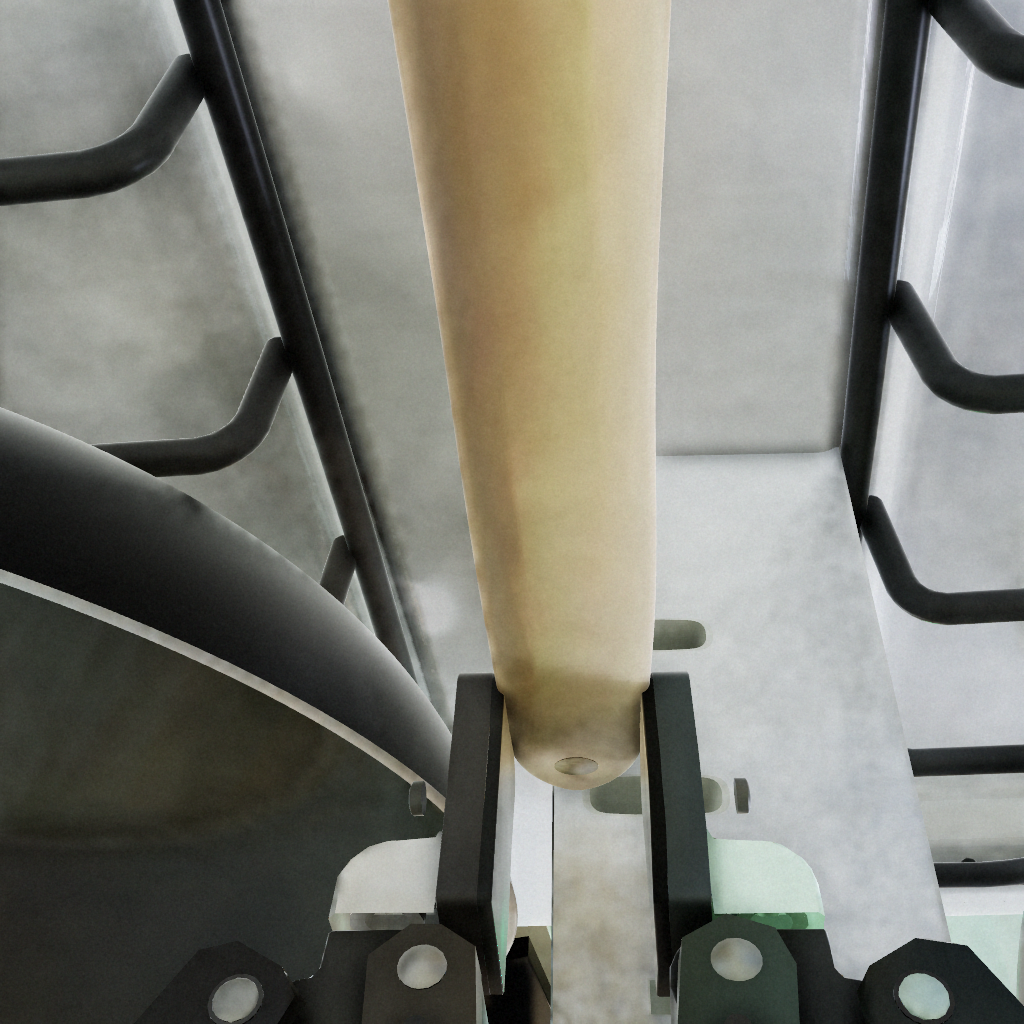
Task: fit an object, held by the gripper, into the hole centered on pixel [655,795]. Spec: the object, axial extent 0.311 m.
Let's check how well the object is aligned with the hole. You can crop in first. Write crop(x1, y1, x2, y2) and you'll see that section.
crop(160, 430, 740, 1010)
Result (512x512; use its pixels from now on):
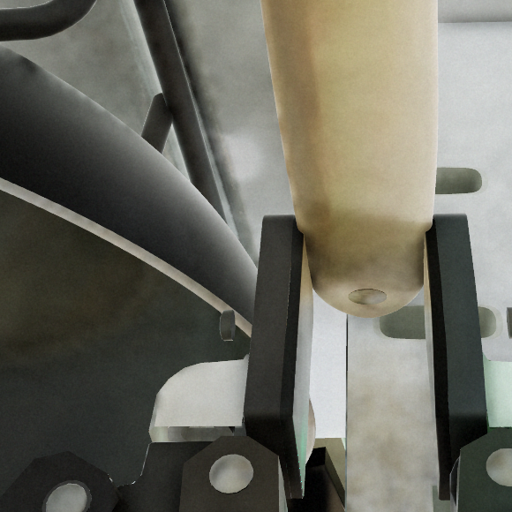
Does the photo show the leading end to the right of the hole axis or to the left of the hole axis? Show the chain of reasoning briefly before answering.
Leading end at (369, 303), hole at (437, 322)
Gap along the axis ≈ 12.1 mm
Pushed straight in, it lands at (370, 338)
Its miss has a component of 67.1 px left
Scale that way ≈ 5.48 px/mm
Offset = 67.1 / 5.48 = 12.2 mm
=> Left
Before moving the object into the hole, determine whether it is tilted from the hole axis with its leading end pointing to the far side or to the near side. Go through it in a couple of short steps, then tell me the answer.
Leading end at (369, 303)
50 mm back along its center line: (356, 157)
If it were straight, that would be at (362, 113)
The difference has a component of 41.7 px to the near side
At about 5.55 px/mm, that's 41.7 / 5.55 = 7.5 mm
Its rear end leans asin(7.5 / 50) = 9° that way, so its leading end points to the far side
=> Far side
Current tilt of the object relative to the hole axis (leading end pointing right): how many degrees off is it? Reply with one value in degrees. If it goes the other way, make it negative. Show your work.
Leading end at (369, 303)
50 mm back along its center line: (356, 157)
If it were straight, that would be at (362, 113)
The difference has a component of 4.0 px left
At about 7.24 px/mm, that's 4.0 / 7.24 = 0.6 mm
Its rear end leans asin(0.6 / 50) = 1° that way, so its leading end points right
=> 1
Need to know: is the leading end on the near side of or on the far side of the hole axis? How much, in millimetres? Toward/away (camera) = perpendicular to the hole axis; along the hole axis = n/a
Near side, 3.7 mm
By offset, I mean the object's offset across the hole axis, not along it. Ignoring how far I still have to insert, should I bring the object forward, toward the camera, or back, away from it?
I should bring it back.
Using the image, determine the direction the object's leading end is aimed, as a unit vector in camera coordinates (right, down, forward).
[0.08, 0.57, 0.82]
